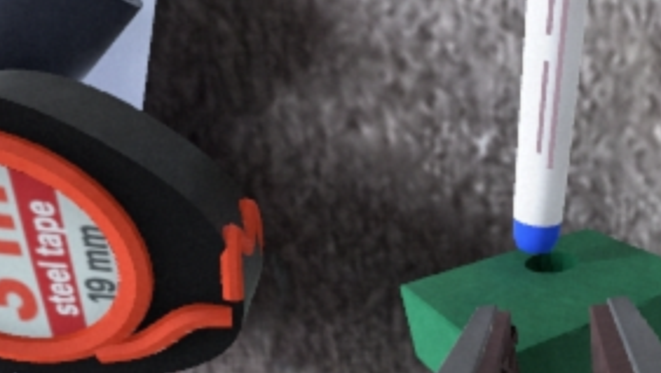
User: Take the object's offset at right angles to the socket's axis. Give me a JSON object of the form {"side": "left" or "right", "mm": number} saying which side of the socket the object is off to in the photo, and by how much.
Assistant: {"side": "left", "mm": 4}
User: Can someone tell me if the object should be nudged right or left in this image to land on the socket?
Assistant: It should be nudged right.
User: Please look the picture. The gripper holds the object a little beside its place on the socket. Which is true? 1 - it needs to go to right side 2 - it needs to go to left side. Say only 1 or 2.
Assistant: 1
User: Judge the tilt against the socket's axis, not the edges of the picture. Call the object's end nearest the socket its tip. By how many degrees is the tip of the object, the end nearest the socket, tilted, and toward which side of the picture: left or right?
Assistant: 10° to the left
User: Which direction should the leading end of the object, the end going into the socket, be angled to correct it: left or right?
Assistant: right
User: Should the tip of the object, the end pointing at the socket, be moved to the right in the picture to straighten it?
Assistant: Yes
